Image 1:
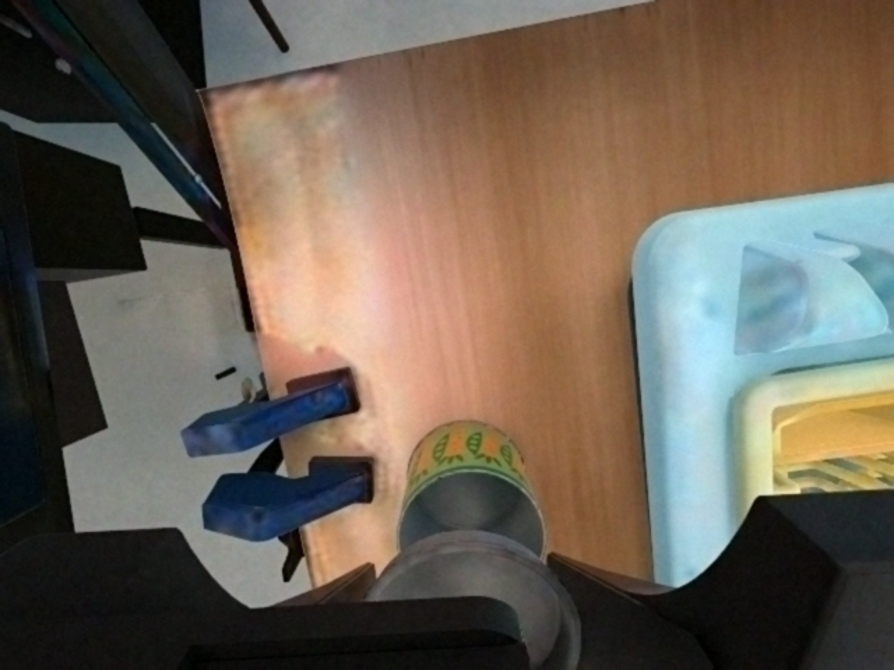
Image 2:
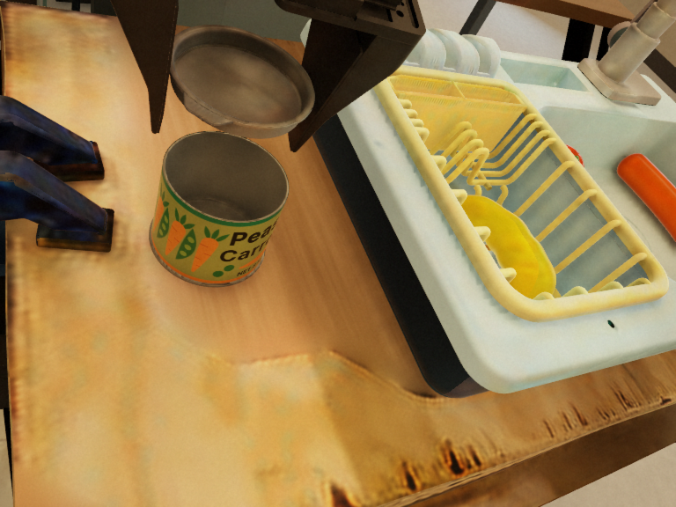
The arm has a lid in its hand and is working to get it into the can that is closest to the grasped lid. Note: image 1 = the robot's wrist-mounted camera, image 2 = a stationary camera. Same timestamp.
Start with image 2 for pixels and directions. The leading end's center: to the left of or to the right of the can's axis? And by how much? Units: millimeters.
left, 5.8 mm
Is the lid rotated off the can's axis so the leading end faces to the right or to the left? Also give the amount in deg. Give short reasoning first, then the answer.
Leading end at x=239, y=90
10 mm back along its center line: x=244, y=72
If it were straight, that would be at x=244, y=71
The difference has a component of 0.7 px to the right
At about 2.4 px/mm, that's 0.7 / 2.4 = 0.3 mm
Its tail end leans asin(0.3 / 10) = 2° that way, so its leading end points to the left
Final answer: left, 2°
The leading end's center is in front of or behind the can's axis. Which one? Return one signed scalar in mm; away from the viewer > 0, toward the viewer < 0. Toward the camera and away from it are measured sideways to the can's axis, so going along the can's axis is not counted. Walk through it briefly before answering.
Image 2: leading end at x=239, y=90, can at x=228, y=173
Image 1: leading end at x=465, y=614, can at x=471, y=539
Let g be the gap along the axis, d the offset away from image 2's camera, and s the offset to the right in image 2
s ≈ -5.8 mm
In image 2 it looks 36.6 mm out along the axis: 0.73 g + 0.68 d + 0.01 s = 36.6
In image 1 it looks 20.3 mm out along the axis: 0.58 g - 0.77 d + 0.27 s = 20.3
Solving: g = 45.1 mm, d = 5.5 mm
Final answer: 5.5
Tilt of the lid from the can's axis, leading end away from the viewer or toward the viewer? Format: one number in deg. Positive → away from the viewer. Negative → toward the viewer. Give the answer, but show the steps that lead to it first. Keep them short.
Leading end at x=239, y=90
10 mm back along its center line: x=244, y=72
If it were straight, that would be at x=244, y=71
The difference has a component of 0.5 px toward the viewer
At about 1.28 px/mm, that's 0.5 / 1.28 = 0.4 mm
Its tail end leans asin(0.4 / 10) = 2° that way, so its leading end points away from the viewer
Final answer: 2
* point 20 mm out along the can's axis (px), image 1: x=474, y=575
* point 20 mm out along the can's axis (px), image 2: x=237, y=144
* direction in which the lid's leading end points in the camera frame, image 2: [-0.39, 0.56, 0.74]
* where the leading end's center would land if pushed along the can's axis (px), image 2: x=219, y=163
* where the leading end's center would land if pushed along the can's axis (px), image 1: x=461, y=524
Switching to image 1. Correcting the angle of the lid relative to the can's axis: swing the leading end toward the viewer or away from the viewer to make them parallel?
away
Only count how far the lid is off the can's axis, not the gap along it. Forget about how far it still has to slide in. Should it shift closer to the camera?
No
